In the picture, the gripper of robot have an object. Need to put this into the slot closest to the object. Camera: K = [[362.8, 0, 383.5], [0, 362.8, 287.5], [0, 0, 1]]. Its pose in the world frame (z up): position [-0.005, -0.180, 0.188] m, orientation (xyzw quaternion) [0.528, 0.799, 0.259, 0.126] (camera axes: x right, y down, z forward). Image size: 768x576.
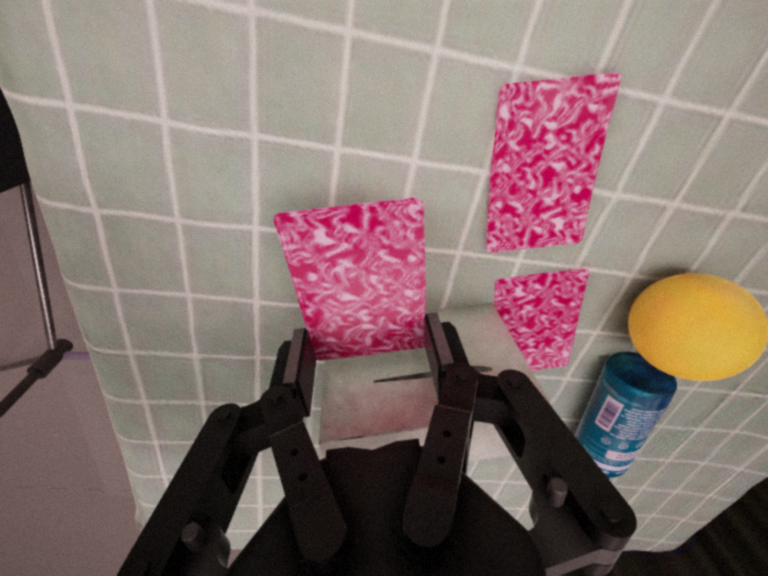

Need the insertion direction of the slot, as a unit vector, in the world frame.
[0.87, 0.50, 0.00]

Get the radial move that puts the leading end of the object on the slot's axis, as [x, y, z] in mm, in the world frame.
[-15.2, 26.6, 7.1]

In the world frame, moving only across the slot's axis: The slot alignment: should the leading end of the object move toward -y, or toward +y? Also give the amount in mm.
+y, 26.6 mm

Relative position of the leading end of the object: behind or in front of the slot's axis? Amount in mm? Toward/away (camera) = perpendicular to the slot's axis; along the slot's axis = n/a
behind, 5.7 mm

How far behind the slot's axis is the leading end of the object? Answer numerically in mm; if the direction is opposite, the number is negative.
+5.7

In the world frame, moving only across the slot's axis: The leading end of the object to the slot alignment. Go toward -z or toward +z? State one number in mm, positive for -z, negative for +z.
-7.1

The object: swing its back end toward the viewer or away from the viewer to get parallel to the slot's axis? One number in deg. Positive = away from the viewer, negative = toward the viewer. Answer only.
+7

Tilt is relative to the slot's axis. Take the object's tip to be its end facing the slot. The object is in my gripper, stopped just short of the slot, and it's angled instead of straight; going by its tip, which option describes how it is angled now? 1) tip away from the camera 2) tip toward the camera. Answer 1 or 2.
1

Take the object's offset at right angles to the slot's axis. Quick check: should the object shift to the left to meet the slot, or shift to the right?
It should shift to the right.
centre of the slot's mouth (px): (432, 373)
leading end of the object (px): (371, 354)
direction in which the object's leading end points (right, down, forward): [0.07, 0.75, 0.65]
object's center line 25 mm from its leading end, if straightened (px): (365, 317)
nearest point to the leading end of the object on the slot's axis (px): (432, 357)
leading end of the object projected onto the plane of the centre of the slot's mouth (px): (373, 370)
